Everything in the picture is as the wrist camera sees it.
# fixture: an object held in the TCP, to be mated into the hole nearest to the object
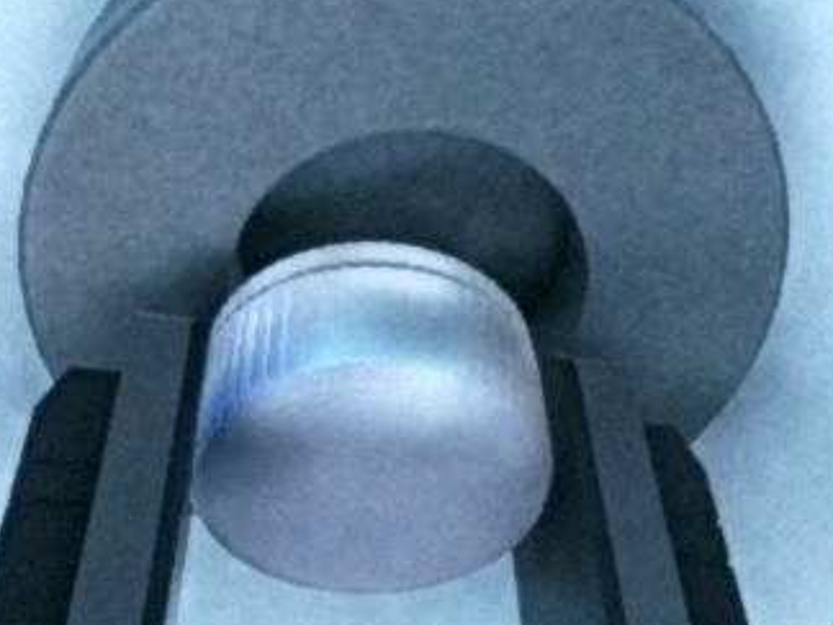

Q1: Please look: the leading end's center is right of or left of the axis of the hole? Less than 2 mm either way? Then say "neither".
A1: Left
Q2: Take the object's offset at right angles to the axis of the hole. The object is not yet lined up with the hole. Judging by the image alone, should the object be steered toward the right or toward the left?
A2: Toward the right
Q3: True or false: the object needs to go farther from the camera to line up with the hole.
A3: False
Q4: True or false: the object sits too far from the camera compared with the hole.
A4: True
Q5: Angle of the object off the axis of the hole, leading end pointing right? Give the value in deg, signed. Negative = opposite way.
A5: 2
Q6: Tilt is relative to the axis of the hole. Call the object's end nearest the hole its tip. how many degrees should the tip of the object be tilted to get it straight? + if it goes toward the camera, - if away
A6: -10°
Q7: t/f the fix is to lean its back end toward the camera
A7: true
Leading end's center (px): (370, 362)
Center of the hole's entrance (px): (410, 290)
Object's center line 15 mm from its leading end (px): (370, 482)
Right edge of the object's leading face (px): (532, 354)
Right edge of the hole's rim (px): (588, 277)
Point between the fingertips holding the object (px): (370, 451)
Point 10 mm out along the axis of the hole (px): (416, 350)
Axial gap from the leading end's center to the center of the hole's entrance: 3.0 mm
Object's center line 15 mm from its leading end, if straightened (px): (375, 462)
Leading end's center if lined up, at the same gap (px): (412, 308)
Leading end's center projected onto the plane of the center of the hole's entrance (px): (369, 344)
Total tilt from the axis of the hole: 10°
